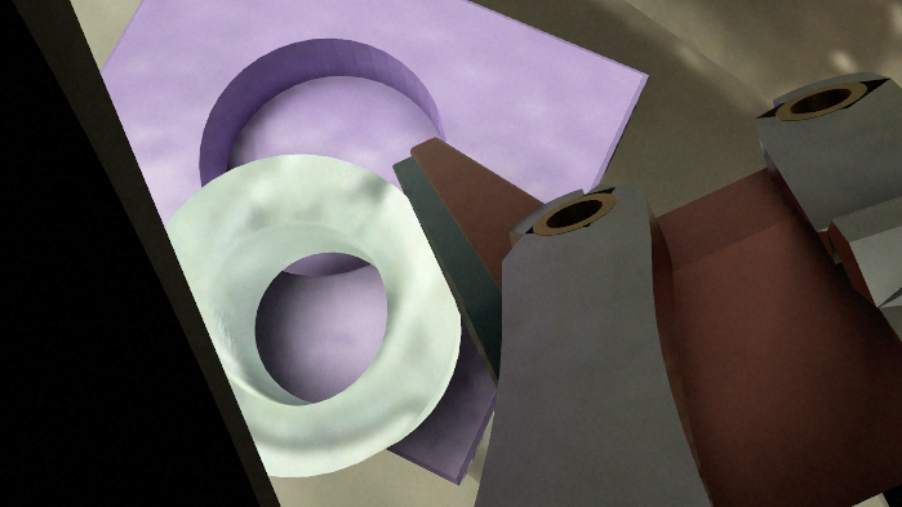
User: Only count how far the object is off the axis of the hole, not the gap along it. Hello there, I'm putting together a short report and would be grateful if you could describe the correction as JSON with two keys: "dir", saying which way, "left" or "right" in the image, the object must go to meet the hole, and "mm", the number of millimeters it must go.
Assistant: {"dir": "left", "mm": 3.7}

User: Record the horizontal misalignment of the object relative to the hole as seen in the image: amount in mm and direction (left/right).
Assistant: 3.7 mm right

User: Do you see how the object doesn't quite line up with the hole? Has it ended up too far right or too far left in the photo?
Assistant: It's ended up too far right.

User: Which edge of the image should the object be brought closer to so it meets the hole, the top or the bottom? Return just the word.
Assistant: top

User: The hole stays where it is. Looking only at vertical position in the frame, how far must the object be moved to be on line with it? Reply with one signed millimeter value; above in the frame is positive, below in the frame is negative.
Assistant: +30.1 mm

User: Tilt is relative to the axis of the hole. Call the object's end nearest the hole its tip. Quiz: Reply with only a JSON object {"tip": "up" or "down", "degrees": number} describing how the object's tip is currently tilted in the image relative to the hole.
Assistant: {"tip": "up", "degrees": 4}

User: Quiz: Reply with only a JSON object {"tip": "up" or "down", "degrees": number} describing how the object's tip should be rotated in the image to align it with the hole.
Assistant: {"tip": "down", "degrees": 4}
